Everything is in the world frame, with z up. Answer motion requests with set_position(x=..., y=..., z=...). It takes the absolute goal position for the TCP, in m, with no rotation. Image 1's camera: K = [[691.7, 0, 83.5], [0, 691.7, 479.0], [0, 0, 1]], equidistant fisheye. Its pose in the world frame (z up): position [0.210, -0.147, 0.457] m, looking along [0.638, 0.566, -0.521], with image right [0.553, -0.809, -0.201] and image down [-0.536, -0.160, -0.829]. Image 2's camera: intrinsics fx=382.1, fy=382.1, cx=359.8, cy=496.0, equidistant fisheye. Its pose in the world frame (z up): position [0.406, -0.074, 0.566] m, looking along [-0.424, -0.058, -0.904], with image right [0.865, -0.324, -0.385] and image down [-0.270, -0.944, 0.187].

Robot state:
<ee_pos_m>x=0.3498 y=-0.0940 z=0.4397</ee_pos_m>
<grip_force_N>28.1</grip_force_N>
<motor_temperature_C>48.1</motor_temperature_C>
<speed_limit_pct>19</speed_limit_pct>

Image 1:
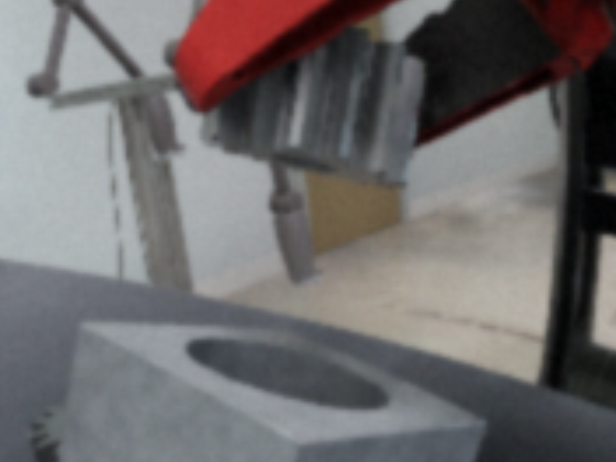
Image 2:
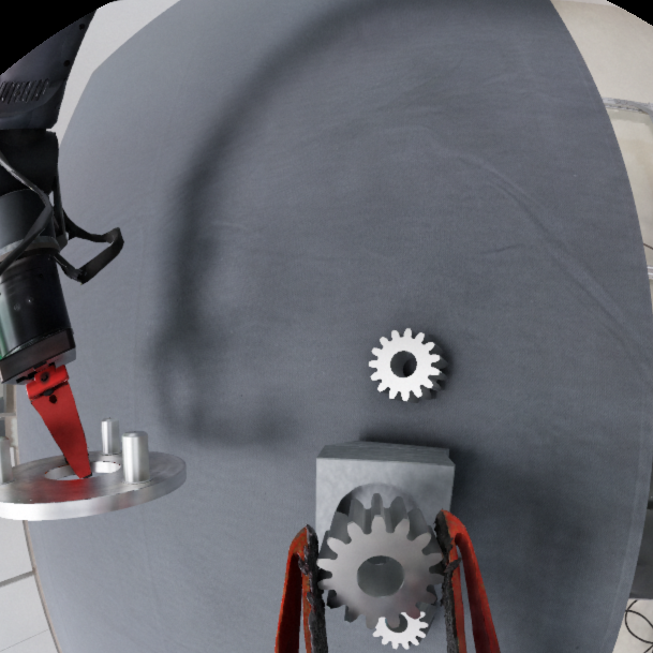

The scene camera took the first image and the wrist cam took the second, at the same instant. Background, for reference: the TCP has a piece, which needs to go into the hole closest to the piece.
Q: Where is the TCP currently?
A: x=0.3498 y=-0.0940 z=0.4397
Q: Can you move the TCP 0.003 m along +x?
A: set_position(x=0.3528, y=-0.0940, z=0.4397)
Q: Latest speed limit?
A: 19%
